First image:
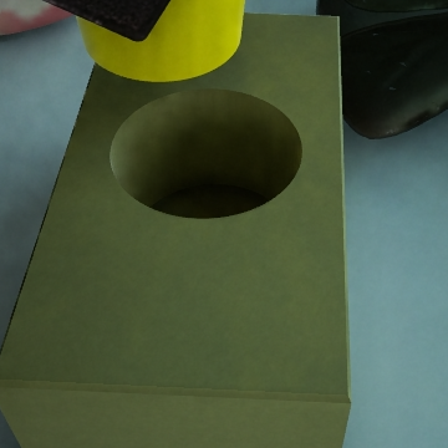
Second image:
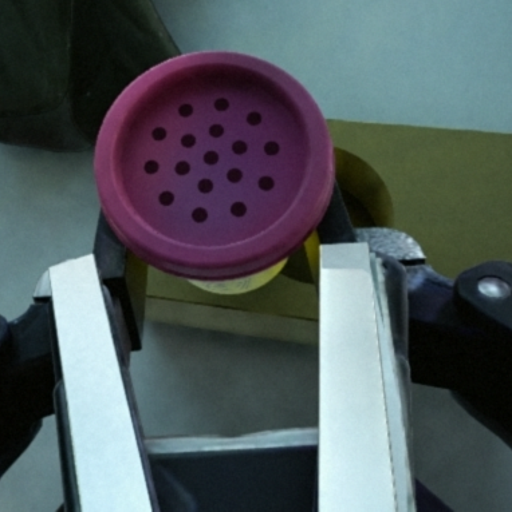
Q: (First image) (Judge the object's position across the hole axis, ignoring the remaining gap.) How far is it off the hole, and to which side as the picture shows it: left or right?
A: 8 mm to the left
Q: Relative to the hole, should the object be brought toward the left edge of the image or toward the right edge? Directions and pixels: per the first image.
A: It should be brought toward the right edge.
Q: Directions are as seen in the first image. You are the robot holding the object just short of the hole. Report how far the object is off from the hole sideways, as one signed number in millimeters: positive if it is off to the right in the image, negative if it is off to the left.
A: -8 mm
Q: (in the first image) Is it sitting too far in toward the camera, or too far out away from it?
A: Too far out away from it
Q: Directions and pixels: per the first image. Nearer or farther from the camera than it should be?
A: farther
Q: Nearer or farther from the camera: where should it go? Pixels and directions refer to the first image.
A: nearer
